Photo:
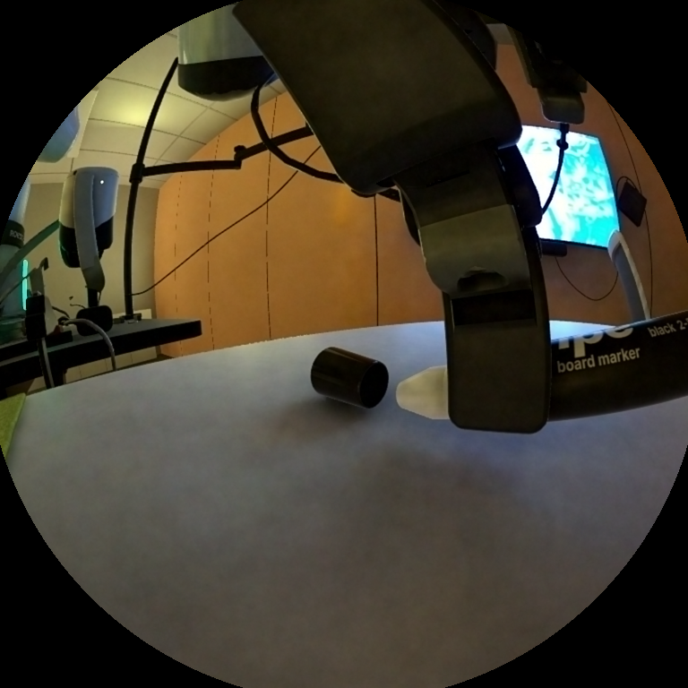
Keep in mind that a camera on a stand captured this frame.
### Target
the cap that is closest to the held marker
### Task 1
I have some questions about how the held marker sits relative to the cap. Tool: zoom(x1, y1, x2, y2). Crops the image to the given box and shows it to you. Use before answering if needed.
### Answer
zoom(320, 310, 490, 480)
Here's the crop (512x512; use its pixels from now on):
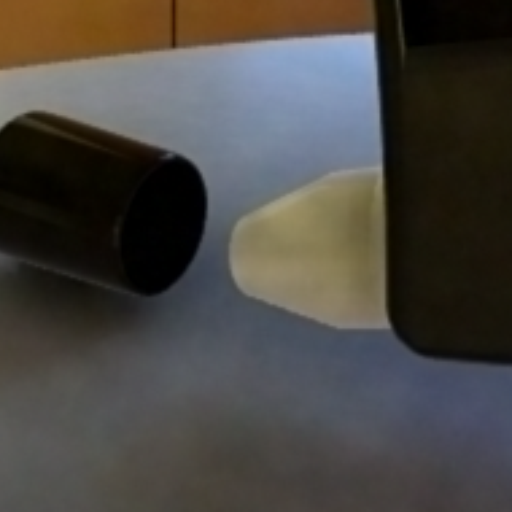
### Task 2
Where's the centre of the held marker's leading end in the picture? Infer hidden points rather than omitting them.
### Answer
[251, 254]
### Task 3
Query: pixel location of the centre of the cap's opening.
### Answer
[165, 227]
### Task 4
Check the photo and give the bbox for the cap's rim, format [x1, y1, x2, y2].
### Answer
[121, 162, 204, 289]
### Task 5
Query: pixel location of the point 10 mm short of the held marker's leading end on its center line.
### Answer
[342, 249]
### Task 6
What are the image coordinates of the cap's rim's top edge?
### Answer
[184, 164]
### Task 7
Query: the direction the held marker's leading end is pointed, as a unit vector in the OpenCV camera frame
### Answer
[-0.70, 0.16, 0.69]
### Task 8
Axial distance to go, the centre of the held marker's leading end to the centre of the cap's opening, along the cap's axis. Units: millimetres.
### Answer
12.4 mm
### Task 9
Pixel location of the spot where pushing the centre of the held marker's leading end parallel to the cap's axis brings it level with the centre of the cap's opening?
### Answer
[155, 225]
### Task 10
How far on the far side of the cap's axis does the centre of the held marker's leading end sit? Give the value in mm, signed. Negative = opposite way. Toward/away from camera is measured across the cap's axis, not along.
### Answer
-1.9
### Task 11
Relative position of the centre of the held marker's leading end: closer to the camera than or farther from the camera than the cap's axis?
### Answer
Closer
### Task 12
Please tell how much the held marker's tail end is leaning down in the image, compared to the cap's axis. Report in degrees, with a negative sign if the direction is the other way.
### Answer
-16
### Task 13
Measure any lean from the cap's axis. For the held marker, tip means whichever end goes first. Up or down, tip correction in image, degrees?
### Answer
Up 16°
